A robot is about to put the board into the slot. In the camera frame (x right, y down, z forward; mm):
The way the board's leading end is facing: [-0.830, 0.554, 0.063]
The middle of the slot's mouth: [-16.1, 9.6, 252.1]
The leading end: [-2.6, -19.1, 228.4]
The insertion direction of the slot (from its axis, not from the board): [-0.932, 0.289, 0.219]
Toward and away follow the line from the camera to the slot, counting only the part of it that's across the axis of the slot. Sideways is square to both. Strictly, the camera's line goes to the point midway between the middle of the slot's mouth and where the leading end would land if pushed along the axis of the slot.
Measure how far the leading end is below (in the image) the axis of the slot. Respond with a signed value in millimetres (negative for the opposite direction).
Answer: -24.0

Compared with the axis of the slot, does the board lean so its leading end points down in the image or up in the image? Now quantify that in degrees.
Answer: down, 16°

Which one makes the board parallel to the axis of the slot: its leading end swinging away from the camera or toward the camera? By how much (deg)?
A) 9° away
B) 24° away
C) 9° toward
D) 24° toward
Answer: A

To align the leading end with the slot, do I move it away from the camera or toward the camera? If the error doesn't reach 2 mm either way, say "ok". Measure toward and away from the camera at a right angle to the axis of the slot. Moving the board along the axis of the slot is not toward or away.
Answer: away
